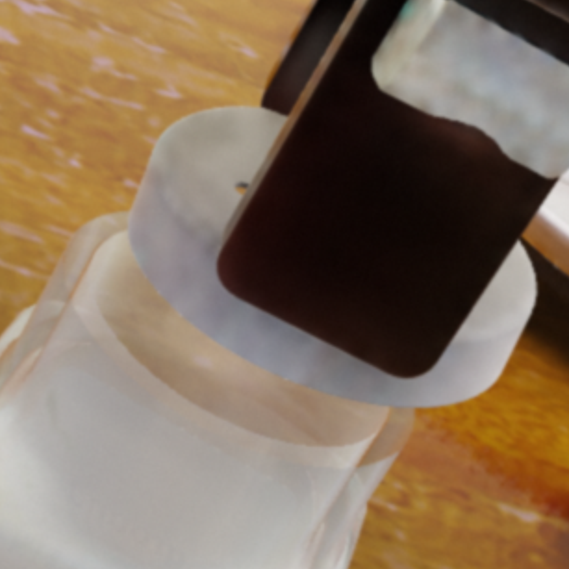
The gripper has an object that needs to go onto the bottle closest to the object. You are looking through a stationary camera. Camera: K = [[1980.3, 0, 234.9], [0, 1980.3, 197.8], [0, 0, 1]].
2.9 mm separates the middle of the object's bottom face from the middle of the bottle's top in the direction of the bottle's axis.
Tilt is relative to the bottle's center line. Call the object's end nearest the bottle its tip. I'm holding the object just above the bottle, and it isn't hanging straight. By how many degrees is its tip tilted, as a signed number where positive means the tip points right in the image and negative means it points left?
7°
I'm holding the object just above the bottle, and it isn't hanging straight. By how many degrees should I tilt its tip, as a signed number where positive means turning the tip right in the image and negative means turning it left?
-7°
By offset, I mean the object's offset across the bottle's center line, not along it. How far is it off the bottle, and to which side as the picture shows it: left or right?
3.9 mm to the right
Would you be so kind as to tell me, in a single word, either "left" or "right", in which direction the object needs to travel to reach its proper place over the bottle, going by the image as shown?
left
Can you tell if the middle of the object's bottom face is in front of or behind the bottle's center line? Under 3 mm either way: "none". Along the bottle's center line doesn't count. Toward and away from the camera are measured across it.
behind
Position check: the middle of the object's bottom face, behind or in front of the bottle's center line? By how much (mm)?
11.6 mm behind
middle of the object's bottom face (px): [318, 282]
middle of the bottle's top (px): [242, 331]
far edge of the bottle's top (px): [288, 257]
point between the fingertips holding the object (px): [323, 229]
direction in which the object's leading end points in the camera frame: [-0.33, 0.83, 0.44]
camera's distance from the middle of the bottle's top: 19.0 cm
